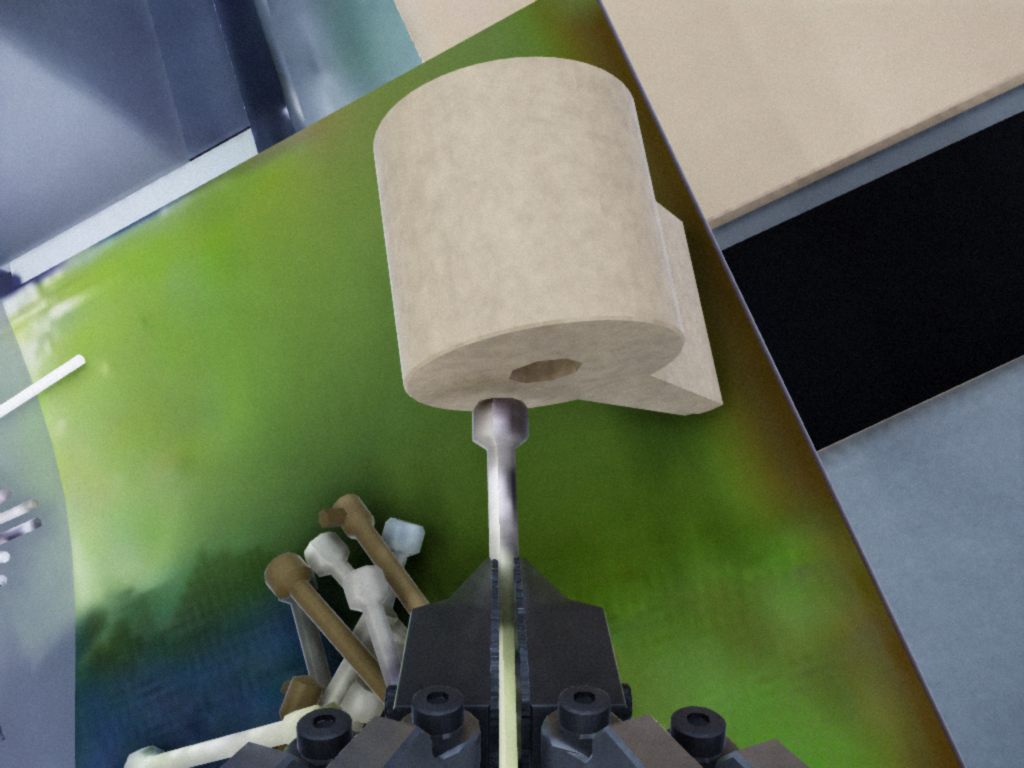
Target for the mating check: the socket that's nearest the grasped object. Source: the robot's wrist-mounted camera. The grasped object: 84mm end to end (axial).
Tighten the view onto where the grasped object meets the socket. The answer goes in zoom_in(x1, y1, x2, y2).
zoom_in(360, 260, 680, 580)
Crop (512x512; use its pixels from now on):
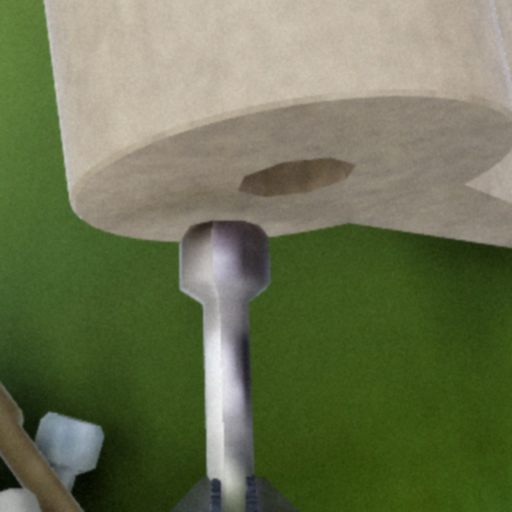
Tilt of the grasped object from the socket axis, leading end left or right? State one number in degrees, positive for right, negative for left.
+6.9
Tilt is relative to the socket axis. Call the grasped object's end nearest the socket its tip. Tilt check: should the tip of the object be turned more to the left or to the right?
left
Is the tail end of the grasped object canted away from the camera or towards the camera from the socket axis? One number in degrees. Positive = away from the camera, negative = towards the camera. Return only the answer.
0.0
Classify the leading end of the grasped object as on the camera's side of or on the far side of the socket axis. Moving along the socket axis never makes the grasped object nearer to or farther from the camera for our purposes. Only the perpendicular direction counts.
camera's side
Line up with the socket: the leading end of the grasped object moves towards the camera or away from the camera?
away
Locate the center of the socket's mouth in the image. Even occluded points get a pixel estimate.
(296, 177)
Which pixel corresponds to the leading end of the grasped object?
(223, 229)
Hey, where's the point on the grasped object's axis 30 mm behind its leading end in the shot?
(230, 480)
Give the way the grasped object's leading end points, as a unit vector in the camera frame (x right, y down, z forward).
[-0.03, -0.96, 0.27]
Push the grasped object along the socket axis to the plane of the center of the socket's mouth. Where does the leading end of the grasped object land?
(216, 185)
